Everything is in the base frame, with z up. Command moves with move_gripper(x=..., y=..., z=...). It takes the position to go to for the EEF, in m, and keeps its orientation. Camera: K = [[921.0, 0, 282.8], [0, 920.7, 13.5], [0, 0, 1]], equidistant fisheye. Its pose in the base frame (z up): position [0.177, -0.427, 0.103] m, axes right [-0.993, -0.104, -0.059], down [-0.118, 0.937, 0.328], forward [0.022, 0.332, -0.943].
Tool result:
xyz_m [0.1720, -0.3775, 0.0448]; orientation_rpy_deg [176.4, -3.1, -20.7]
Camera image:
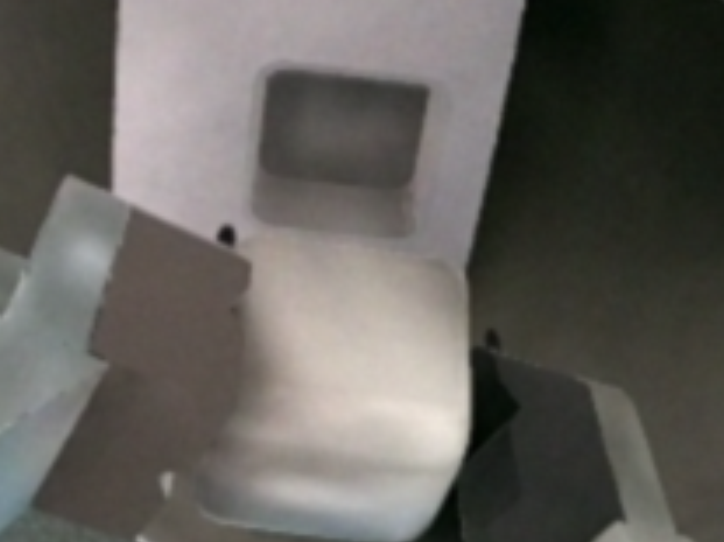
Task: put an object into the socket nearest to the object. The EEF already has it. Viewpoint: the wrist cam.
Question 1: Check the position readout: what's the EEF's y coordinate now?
-0.3775 m
